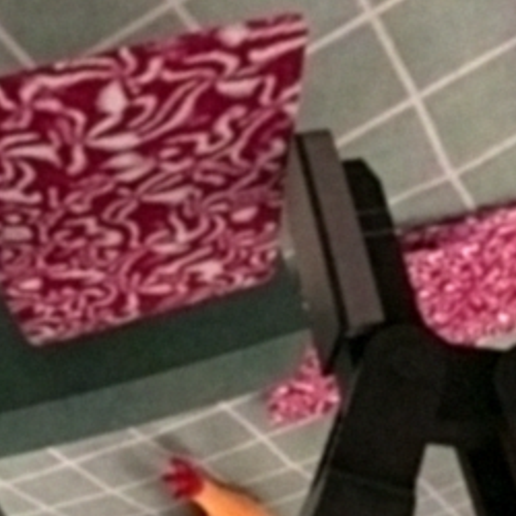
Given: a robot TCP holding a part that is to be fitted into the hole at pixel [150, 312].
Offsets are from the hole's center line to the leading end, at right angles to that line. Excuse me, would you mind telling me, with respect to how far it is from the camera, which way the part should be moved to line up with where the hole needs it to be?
Farther from the camera
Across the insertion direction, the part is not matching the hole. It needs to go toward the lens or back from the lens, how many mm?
Back from the lens, 16.3 mm.
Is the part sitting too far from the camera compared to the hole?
No
